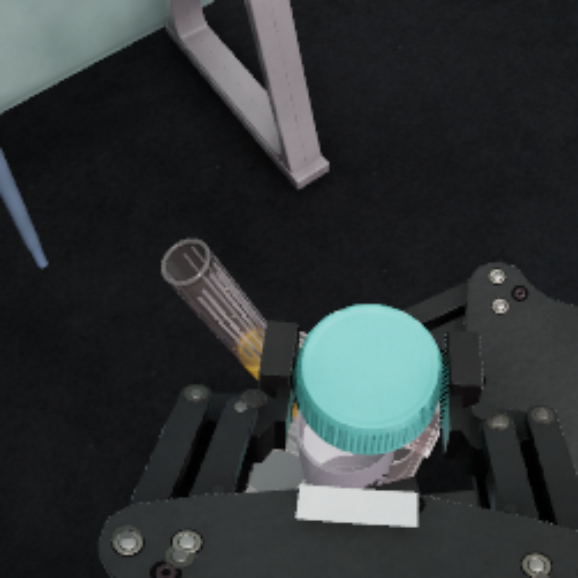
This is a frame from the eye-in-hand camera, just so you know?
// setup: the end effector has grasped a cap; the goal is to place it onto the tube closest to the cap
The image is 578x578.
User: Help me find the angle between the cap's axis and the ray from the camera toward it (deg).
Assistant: 22.3
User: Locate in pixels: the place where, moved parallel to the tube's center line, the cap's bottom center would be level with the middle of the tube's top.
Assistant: (363,421)
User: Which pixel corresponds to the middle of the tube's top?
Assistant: (347,425)
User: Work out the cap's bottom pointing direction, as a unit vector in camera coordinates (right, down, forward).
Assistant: [0.00, 0.66, 0.75]
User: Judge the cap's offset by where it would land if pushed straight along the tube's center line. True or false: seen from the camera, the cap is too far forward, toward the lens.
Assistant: False
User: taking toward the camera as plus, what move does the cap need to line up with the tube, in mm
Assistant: +1.5 mm
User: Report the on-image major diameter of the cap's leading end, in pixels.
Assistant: 143
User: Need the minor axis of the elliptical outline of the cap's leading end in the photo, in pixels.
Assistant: 129
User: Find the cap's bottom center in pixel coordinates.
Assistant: (367,388)
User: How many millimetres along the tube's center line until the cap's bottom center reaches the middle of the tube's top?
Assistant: 27.1 mm
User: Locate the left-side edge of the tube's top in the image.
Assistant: (294,420)
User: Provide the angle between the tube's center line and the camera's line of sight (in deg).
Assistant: 17.0
